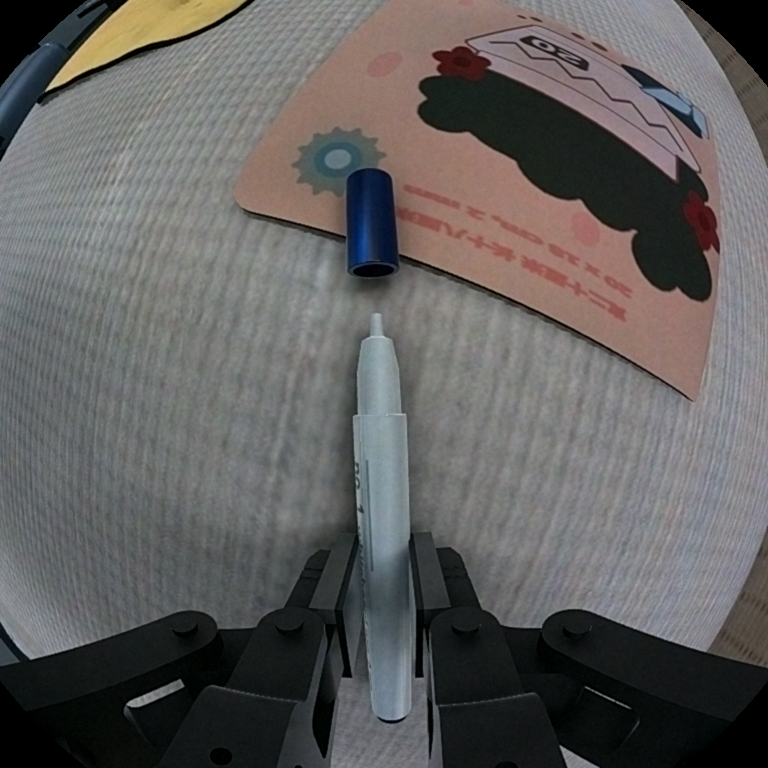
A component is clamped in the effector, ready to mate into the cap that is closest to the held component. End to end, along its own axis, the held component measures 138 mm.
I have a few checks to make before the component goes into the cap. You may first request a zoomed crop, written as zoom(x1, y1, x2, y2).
zoom(260, 210, 510, 460)
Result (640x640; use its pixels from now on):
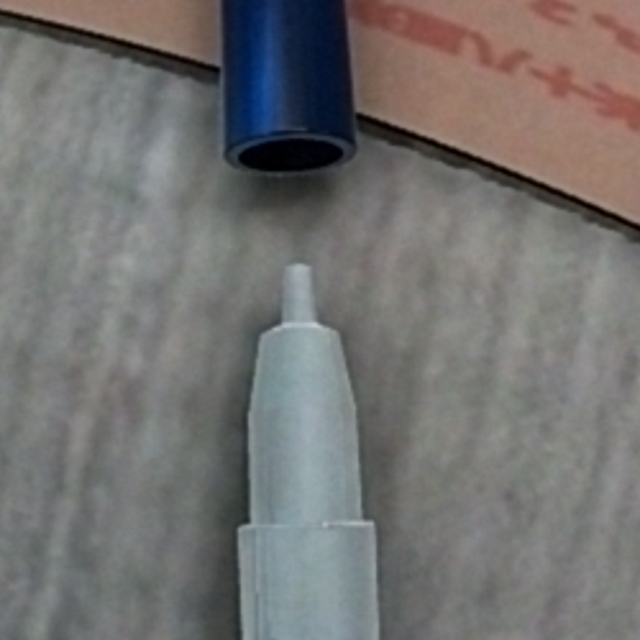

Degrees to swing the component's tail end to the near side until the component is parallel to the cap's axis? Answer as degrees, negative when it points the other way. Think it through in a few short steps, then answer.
If it were straight, the component would be seen about 79° from end-on
It's seen about 74° from end-on
Its tail end leans 79 - 74 = 5° to the near side, so its leading end points to the far side
Final answer: -5

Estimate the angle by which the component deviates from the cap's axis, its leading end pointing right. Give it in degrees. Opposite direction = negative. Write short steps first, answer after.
Leading end at (297, 268)
30 mm back along its center line: (307, 560)
If it were straight, that would be at (313, 557)
The difference has a component of 5.6 px left
At about 9.81 px/mm, that's 5.6 / 9.81 = 0.6 mm
Its tail end leans asin(0.6 / 30) = 1° that way, so its leading end points right
Final answer: 1

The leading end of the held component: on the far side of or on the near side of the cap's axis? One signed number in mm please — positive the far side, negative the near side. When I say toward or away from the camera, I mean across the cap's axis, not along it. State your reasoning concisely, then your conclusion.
Leading end at (297, 268), cap at (290, 156)
Gap along the axis ≈ 13.1 mm
Pushed straight in, it lands at (291, 149)
Its miss has a component of 6.8 px to the near side
Scale that way ≈ 2.96 px/mm
Offset = 6.8 / 2.96 = 2.3 mm
Final answer: -2.3
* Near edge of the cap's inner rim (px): (289, 138)
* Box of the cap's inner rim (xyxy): [237, 138, 343, 172]
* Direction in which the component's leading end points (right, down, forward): [-0.04, -1.00, 0.07]
